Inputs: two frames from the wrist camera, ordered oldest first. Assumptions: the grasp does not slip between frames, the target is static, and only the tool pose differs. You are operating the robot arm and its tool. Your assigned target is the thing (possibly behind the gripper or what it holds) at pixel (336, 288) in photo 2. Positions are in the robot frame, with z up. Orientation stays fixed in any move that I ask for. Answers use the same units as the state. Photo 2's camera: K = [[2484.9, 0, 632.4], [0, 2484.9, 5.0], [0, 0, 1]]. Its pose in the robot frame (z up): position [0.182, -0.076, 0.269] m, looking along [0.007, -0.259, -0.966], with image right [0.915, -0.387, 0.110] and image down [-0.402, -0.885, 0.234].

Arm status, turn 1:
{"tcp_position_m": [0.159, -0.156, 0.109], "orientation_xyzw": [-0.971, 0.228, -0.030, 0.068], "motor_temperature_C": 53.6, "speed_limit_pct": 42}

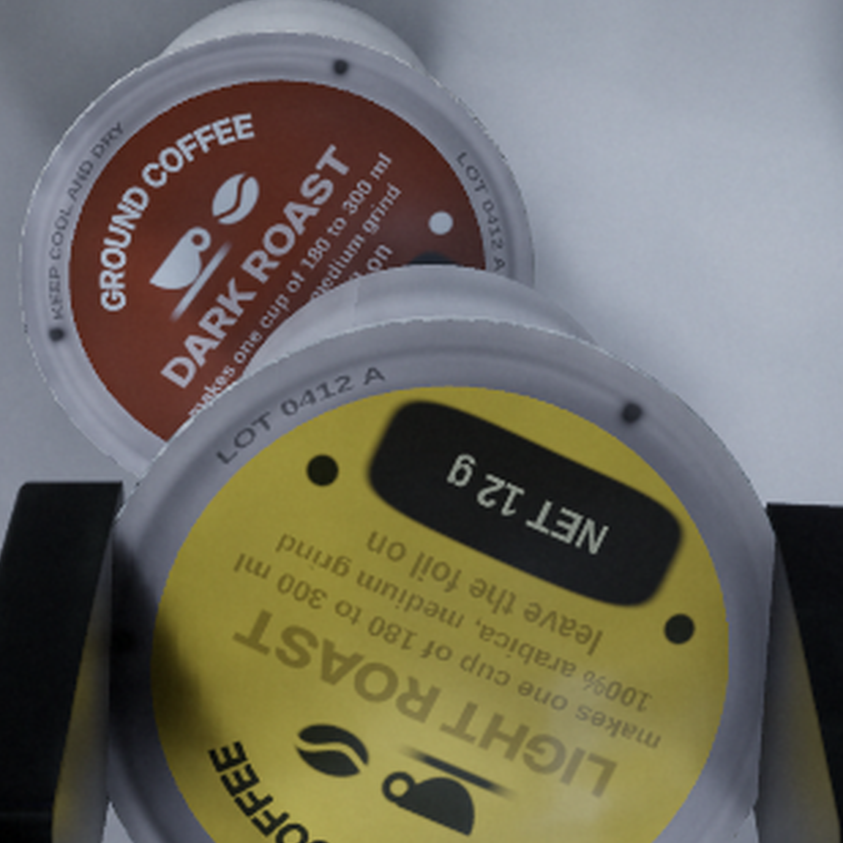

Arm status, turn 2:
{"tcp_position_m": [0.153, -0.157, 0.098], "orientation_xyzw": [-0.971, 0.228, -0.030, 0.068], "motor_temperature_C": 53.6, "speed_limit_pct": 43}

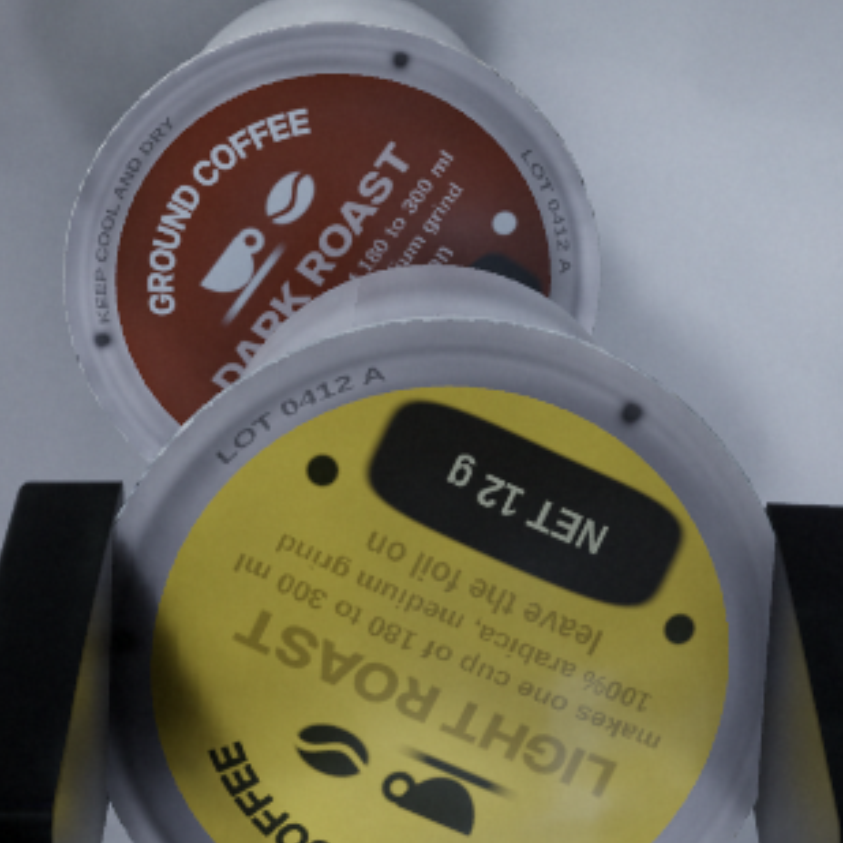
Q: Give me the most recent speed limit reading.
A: 43%

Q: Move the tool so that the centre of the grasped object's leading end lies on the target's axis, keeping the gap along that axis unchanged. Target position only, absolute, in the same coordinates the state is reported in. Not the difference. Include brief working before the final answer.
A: Now at [0.153, -0.157, 0.098]
Move by [-0.003, 0.013, 0.000]
x: 0.153 - 0.003 = 0.150
y: -0.157 + 0.013 = -0.144
z: 0.098 + 0.000 = 0.098
Final answer: [0.150, -0.144, 0.098]

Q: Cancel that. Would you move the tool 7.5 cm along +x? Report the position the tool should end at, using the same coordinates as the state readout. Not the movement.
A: [0.228, -0.157, 0.098]
